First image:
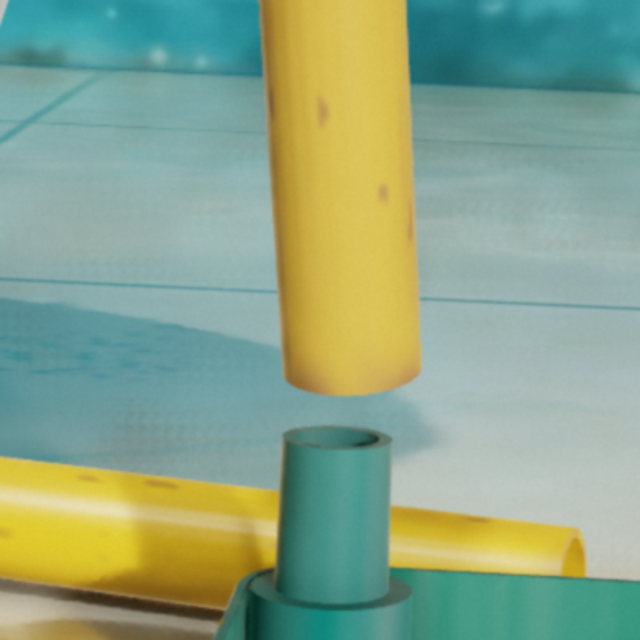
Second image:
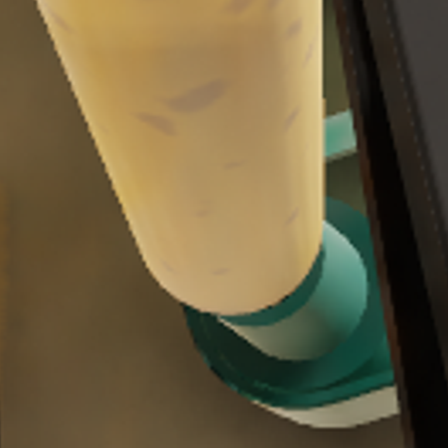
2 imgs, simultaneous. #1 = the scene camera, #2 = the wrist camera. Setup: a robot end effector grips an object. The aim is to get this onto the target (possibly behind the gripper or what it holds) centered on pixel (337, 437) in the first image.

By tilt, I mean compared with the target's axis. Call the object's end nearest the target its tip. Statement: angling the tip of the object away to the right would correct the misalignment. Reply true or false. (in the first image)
false
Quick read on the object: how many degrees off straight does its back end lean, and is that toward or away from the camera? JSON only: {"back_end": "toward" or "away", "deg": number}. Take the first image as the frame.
{"back_end": "toward", "deg": 11}
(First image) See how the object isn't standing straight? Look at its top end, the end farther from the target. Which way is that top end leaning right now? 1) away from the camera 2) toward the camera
2
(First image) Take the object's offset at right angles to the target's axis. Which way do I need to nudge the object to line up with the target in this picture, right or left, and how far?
Left, 1.8 mm
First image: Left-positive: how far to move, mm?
1.8 mm
